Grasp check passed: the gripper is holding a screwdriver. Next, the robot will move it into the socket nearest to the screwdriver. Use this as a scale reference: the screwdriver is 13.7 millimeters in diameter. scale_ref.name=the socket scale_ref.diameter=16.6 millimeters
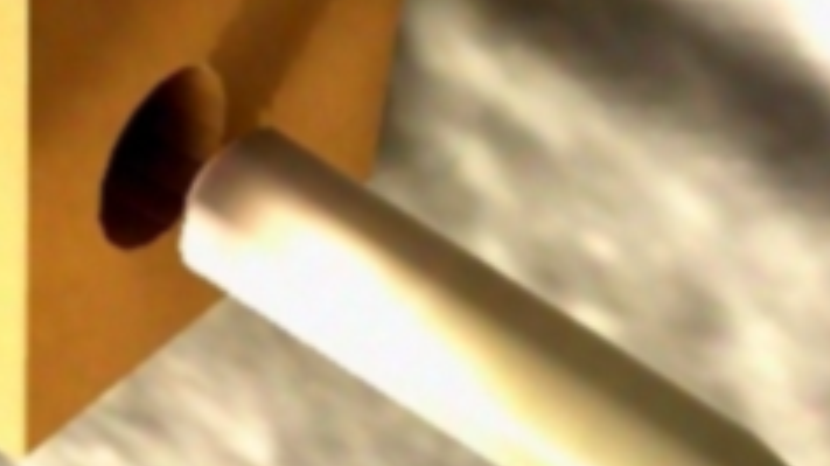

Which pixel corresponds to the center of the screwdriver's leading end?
(215, 186)

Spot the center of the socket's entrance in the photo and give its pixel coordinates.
(164, 159)

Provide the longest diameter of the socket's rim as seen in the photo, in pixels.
202 px

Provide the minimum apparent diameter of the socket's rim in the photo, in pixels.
96 px

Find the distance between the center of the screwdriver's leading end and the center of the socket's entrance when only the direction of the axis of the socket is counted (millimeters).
3 mm

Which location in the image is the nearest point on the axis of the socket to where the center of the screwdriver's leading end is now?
(195, 176)

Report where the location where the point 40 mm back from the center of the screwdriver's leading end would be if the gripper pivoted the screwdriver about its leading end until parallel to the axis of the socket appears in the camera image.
(621, 411)

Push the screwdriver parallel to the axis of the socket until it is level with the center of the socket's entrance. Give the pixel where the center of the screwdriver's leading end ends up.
(184, 170)

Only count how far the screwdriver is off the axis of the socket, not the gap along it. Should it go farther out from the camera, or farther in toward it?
Farther in toward the camera, 4 mm.

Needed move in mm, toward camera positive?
4 mm

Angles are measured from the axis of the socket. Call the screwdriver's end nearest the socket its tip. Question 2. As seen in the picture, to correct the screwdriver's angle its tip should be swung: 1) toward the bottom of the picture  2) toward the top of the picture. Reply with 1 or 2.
1

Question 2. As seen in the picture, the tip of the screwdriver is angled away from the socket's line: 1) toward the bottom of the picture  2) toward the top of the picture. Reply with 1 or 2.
2

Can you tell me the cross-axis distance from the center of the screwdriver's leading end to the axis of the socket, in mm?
4 mm
